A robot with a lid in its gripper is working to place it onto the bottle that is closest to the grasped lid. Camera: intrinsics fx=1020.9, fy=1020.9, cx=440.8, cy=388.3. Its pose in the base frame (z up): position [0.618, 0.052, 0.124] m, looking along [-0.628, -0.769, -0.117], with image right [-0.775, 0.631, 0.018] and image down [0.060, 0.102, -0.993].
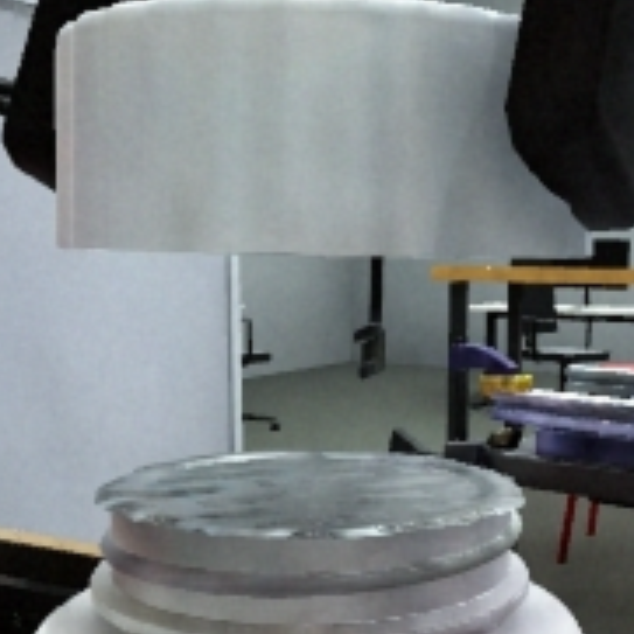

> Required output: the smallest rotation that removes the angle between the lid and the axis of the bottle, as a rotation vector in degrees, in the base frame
[1, -1, 0]

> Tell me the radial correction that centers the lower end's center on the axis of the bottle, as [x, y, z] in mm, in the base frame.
[3.8, 3.4, 0.0]

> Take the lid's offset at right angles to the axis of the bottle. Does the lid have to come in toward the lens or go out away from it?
in

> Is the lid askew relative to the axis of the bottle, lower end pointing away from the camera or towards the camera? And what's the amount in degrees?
Away, 1°

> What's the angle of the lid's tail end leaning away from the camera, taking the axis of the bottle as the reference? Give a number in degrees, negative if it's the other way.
-1

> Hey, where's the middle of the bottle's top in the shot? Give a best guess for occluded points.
(316, 479)

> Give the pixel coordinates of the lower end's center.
(331, 252)

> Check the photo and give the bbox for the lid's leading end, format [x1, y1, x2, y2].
[56, 247, 592, 258]

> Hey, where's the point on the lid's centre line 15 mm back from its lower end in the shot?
(331, 96)

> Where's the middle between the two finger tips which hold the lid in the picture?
(298, 223)

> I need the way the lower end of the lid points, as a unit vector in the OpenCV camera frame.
[-0.02, 0.99, 0.14]

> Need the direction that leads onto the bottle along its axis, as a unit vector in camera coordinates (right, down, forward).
[-0.02, 0.99, 0.12]

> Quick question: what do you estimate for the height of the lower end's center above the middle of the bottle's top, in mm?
22.0 mm

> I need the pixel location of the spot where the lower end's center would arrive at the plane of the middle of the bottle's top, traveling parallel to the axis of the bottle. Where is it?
(330, 469)
